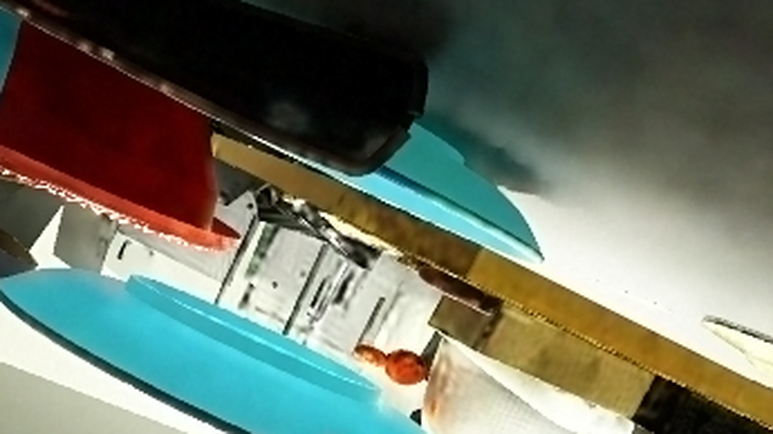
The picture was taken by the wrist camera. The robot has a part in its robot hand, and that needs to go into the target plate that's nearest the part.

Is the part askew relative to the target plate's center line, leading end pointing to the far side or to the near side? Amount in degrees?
Far side, 5°
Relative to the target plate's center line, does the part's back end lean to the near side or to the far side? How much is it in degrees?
Near side, 5°
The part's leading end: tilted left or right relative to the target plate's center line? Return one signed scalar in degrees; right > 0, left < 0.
-1
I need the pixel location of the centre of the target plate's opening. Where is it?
(318, 158)
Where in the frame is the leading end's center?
(257, 330)
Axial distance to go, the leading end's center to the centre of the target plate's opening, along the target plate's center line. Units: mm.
36 mm
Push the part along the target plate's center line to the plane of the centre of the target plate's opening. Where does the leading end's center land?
(338, 165)
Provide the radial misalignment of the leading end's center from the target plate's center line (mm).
13 mm
